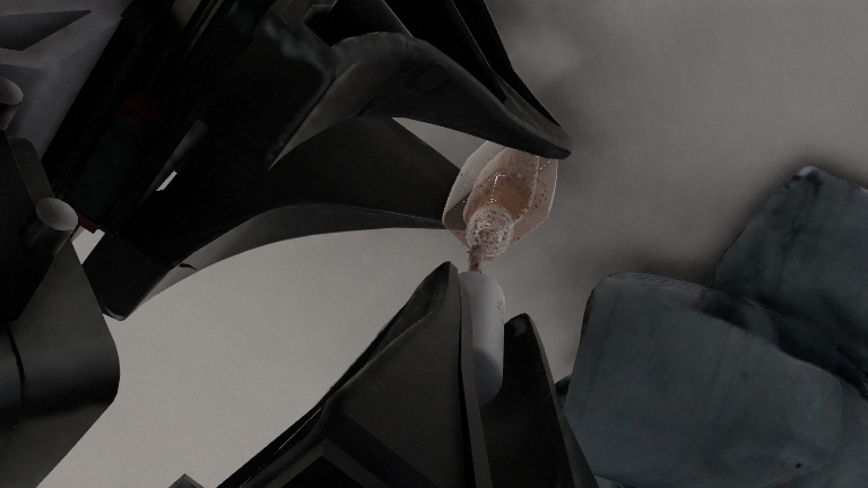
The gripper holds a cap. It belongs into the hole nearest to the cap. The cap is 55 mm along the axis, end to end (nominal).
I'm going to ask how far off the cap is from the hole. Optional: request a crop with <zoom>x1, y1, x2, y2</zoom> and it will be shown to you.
<zoom>440, 210, 560, 330</zoom>
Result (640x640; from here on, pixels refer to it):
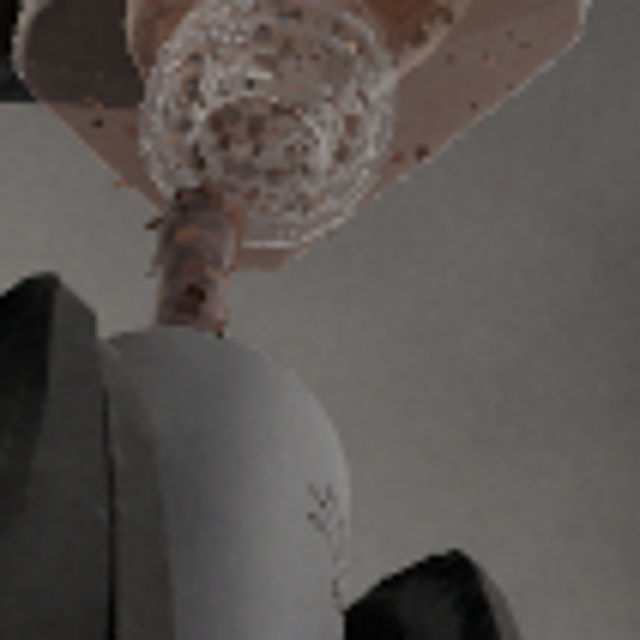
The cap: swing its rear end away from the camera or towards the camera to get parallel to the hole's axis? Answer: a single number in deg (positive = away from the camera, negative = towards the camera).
9
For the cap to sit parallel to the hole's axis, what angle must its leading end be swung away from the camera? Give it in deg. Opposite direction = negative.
-9
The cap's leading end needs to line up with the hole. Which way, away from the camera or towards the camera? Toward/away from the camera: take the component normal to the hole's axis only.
towards
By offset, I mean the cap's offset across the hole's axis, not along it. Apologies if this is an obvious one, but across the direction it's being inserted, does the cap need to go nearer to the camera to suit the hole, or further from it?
nearer
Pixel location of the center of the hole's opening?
[256, 158]
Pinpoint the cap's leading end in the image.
[204, 209]
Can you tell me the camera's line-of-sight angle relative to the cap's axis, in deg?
27
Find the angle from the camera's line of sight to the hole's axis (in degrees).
34
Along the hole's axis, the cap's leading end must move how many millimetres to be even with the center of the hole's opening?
2.8 mm
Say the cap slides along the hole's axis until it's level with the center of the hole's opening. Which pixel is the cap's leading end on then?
[214, 177]
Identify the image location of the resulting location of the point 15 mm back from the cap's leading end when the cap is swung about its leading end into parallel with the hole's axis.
[149, 395]
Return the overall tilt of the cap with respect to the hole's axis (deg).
10
